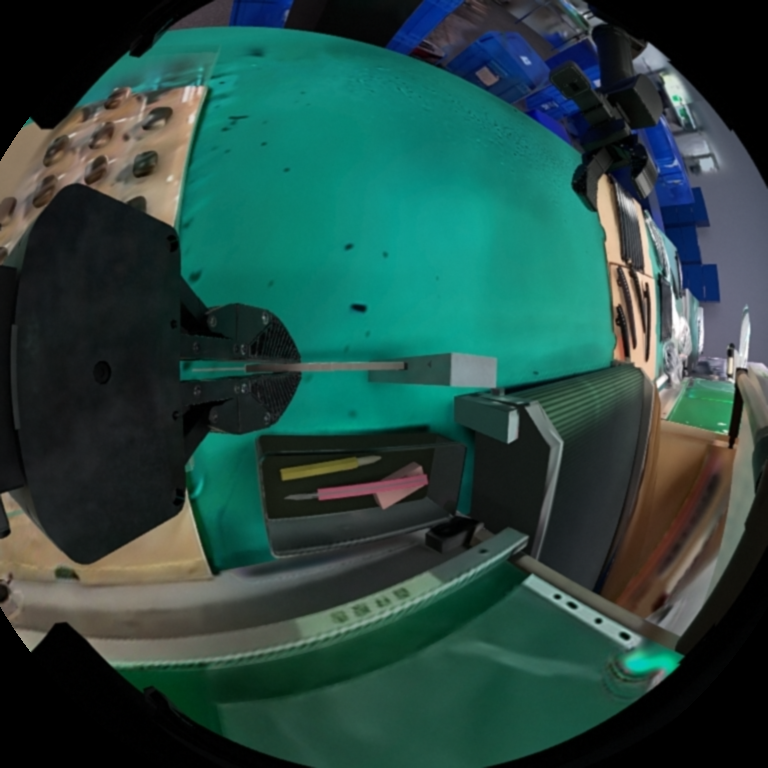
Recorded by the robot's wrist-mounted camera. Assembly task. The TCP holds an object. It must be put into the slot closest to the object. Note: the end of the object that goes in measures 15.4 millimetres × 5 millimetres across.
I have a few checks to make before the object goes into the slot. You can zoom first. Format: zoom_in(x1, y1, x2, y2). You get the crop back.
zoom_in(310, 320, 410, 420)
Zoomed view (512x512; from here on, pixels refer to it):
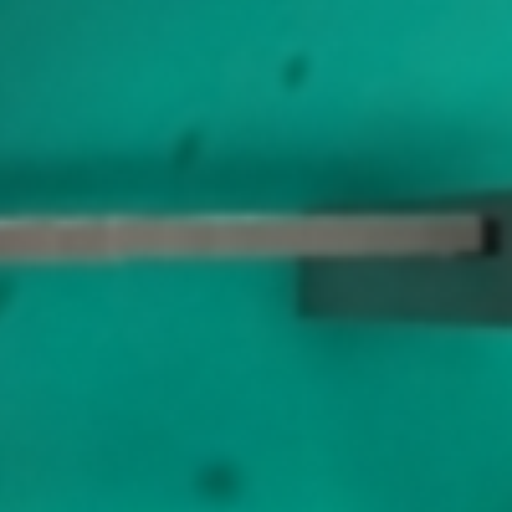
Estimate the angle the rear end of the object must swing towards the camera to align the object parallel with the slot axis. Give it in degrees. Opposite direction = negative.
1
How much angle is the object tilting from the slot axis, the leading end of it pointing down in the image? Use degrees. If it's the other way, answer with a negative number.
-4
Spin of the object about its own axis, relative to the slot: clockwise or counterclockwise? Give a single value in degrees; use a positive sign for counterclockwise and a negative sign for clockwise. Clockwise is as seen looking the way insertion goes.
-3
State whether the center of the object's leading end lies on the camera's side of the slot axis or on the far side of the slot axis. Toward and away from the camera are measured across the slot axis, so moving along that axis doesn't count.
camera's side
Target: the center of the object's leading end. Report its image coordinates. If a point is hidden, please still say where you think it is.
x=459, y=233
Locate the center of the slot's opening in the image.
x=470, y=234
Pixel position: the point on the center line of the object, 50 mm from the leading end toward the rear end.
x=128, y=237
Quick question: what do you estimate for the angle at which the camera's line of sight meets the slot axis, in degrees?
60 deg
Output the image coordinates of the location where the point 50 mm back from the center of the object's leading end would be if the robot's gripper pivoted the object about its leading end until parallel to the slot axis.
x=130, y=212
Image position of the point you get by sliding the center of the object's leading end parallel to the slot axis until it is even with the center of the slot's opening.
x=479, y=234
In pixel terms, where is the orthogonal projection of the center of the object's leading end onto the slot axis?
x=450, y=233
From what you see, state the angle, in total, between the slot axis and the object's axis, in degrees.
4 deg
